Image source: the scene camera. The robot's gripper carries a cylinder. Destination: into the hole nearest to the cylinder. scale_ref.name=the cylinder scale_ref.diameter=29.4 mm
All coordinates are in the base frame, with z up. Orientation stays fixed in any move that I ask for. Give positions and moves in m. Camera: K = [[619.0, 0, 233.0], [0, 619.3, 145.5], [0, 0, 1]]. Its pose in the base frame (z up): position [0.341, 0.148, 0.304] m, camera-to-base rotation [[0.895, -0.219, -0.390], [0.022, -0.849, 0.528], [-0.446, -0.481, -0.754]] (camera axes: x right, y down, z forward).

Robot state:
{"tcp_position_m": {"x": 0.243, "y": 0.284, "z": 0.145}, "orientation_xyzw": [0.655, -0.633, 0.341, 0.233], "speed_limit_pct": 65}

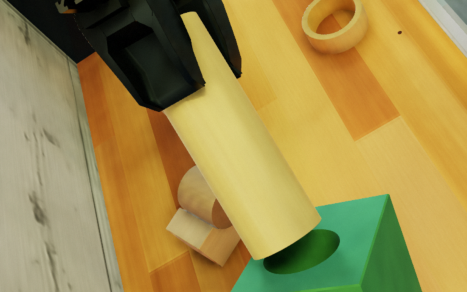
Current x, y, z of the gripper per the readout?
{"x": 0.243, "y": 0.284, "z": 0.145}
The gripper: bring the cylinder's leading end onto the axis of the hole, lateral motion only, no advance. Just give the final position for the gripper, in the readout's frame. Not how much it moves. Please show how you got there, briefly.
Now at {"x": 0.243, "y": 0.284, "z": 0.145}
Move by {"x": 0.003, "y": 0.002, "z": -0.001}
x: 0.243 + 0.003 = 0.246
y: 0.284 + 0.002 = 0.286
z: 0.145 - 0.001 = 0.144
Final answer: {"x": 0.246, "y": 0.286, "z": 0.144}
